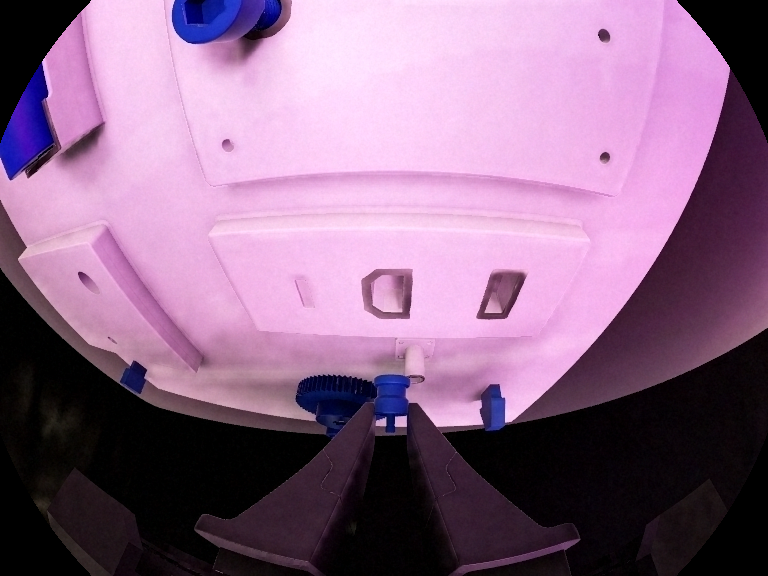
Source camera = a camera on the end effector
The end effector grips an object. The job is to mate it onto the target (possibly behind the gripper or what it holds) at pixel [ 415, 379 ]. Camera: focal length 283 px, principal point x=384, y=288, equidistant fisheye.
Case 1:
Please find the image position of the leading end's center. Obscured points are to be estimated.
x=392, y=378
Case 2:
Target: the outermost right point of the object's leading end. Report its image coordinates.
x=410, y=378
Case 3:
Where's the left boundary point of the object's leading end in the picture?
x=374, y=377
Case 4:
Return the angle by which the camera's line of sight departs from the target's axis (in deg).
65
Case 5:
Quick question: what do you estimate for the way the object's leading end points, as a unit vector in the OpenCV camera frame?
[0.04, -0.84, 0.54]
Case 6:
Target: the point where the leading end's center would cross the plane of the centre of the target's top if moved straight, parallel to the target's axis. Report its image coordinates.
x=392, y=373
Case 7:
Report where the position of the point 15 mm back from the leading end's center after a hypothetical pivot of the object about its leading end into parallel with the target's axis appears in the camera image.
x=390, y=413
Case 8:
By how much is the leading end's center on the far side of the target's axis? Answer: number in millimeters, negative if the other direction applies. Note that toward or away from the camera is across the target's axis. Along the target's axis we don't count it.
-6.0
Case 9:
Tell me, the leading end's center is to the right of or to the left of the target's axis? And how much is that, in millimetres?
9.5 mm left
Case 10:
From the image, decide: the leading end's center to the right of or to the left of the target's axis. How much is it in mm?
9.5 mm left
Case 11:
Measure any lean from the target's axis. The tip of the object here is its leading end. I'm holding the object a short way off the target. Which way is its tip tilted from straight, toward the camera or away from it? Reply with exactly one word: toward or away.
toward
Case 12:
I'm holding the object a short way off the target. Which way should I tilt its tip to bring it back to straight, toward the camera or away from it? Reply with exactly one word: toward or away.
away
